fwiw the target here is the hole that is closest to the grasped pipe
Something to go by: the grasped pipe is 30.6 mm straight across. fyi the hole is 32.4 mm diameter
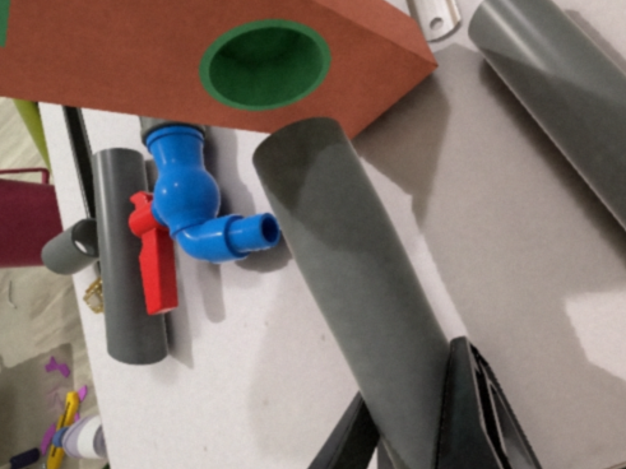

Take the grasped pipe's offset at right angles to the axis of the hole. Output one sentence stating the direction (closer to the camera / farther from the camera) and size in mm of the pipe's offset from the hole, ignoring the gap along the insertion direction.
The pipe is 15.5 mm farther from the camera.
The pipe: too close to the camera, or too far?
Too far
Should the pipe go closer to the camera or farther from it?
Closer
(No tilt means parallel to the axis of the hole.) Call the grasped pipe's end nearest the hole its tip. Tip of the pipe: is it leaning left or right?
Left.
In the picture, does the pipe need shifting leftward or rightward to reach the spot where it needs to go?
It needs shifting leftward.
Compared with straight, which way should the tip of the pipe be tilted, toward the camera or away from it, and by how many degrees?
Away from the camera, 3°
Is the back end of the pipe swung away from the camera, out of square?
Yes
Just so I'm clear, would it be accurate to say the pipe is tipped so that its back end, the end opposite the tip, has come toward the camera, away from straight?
No
